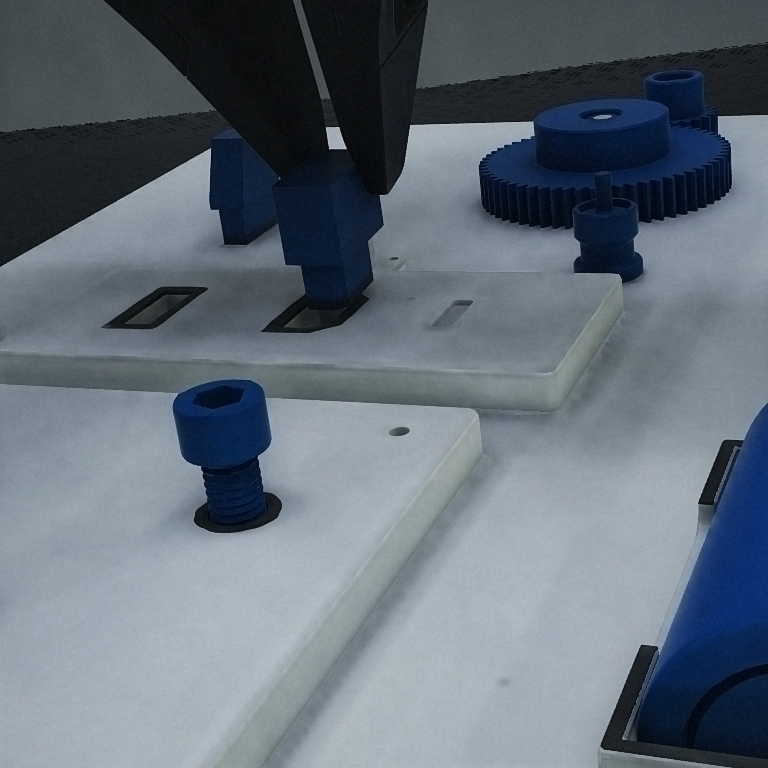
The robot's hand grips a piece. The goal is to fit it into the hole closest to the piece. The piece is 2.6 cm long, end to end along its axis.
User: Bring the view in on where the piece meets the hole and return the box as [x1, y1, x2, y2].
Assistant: [170, 150, 460, 440]
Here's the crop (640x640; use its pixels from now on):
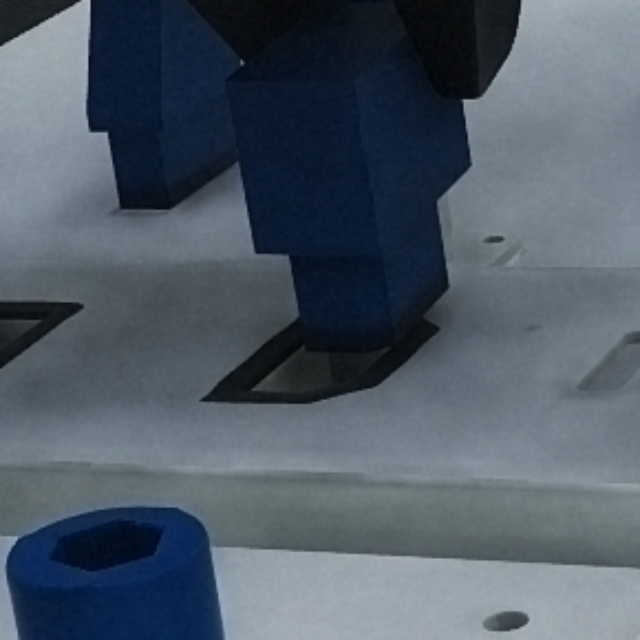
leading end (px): (382,314)
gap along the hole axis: 2 mm
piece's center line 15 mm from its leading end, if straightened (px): (360,153)
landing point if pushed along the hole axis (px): (385,336)
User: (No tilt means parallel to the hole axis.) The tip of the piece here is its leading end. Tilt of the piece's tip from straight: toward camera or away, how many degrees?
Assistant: Away, 3.5°
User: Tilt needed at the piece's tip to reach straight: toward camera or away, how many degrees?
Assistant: Toward, 3.5°
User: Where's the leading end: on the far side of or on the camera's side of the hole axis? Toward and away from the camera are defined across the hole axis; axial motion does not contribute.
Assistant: far side
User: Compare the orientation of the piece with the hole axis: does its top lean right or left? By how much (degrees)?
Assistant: 1.2° left
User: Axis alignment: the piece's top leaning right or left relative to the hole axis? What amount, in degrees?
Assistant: 1.2° left
